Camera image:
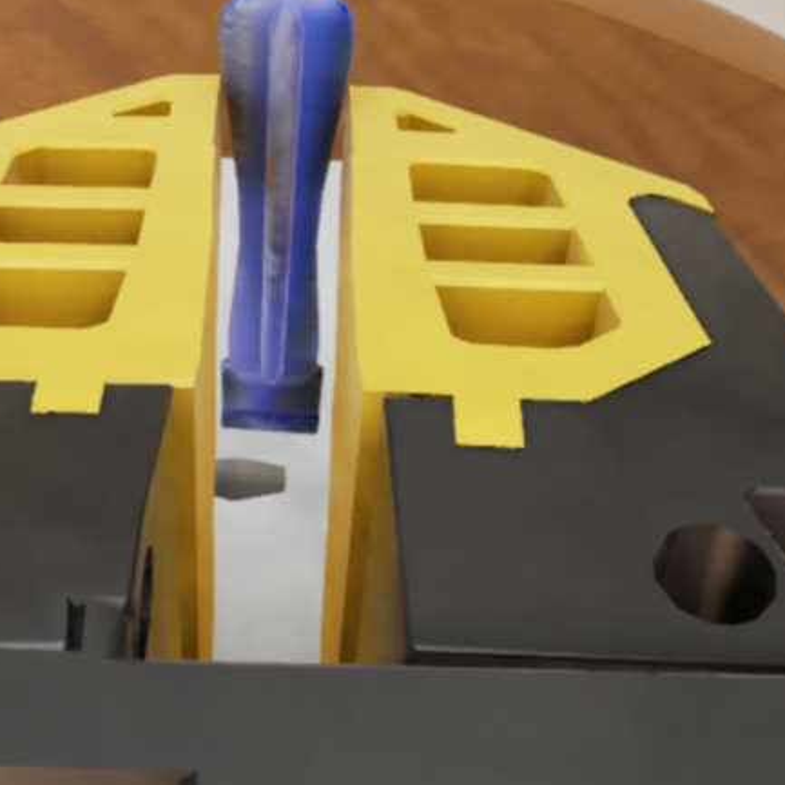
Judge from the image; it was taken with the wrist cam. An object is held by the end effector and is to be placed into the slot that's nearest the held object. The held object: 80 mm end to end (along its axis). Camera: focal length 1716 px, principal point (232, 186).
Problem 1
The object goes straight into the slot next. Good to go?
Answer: No. Swing the object's back end 9.0° away from the camera, pivoting on its leading end. Shift the object 4.2 mm left and 2.8 mm away from the camera. Then push it straight in.
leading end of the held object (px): (270, 420)
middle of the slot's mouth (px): (235, 479)
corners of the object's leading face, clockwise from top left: (222, 405), (319, 412), (317, 435), (220, 428)
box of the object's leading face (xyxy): [220, 405, 319, 435]
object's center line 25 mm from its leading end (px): (274, 321)
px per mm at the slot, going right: 8.0
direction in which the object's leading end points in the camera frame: [0.00, 0.53, 0.85]
